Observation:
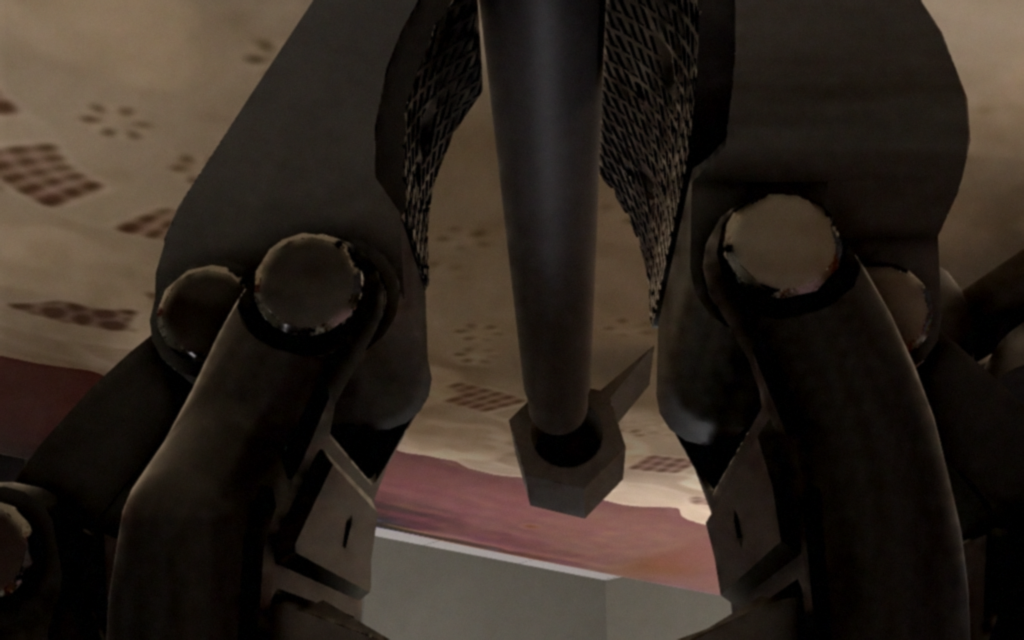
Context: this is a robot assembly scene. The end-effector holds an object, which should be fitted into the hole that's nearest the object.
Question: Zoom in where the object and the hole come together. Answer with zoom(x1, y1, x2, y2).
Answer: zoom(400, 280, 620, 500)
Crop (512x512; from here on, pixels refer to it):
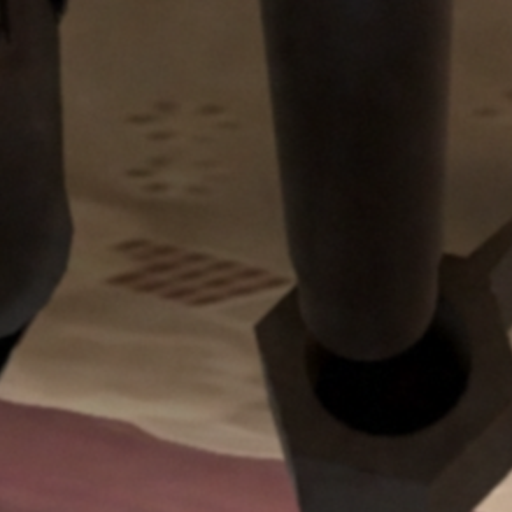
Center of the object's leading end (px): [367, 296]
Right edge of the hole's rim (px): [472, 349]
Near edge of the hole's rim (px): [394, 436]
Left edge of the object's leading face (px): [298, 301]
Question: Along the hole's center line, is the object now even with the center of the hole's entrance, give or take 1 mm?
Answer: No
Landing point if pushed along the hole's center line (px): [370, 329]
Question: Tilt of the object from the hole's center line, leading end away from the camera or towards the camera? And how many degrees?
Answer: Away, 1°
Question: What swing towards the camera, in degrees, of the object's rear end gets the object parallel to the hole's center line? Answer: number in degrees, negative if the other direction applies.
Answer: -1
